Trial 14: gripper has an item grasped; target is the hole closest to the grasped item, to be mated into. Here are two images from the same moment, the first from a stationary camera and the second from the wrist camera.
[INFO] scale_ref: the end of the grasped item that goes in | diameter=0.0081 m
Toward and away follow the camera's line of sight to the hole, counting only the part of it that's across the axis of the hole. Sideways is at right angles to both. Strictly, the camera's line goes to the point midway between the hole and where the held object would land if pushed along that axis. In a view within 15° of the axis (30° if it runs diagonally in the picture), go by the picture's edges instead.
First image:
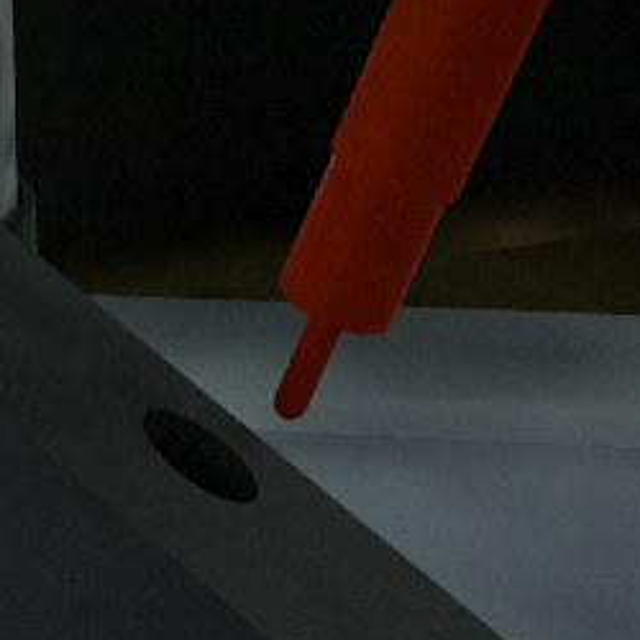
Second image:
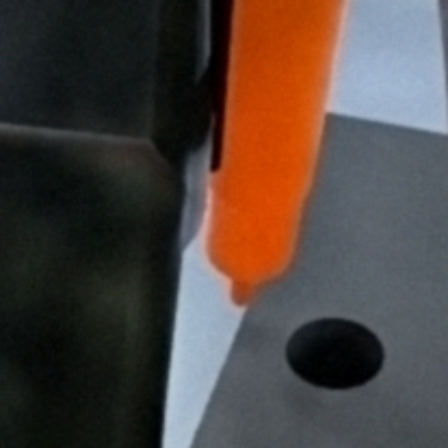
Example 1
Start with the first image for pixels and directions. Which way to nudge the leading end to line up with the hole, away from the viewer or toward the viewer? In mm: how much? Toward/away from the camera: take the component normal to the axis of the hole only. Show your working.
The first image: leading end at x=284, y=417, hole at x=200, y=455
The second image: leading end at x=240, y=301, hole at x=334, y=352
Let g be the gap along the axis, d the offset away from the first image's camera, and s the offset to the right in the first image
s ≈ 2.9 mm
In the first image it looks 5.6 mm out along the axis: 0.93 g + 0.37 d = 5.6
In the second image it looks -9.3 mm across the axis (right is positive): -1.0 d + 0.08 s = -9.3
Solving: g = 2.2 mm, d = 9.5 mm
Final answer: Toward, 9.5 mm
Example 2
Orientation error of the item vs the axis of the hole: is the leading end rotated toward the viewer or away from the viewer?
Away
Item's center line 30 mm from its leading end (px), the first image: x=451, y=38
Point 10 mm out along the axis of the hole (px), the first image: x=286, y=343
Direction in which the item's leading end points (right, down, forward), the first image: [-0.30, 0.83, 0.46]
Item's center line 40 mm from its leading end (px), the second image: x=282, y=15
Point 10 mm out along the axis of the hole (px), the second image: x=340, y=275
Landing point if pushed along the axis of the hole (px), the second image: x=240, y=317
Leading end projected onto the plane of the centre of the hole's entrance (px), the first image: x=266, y=441
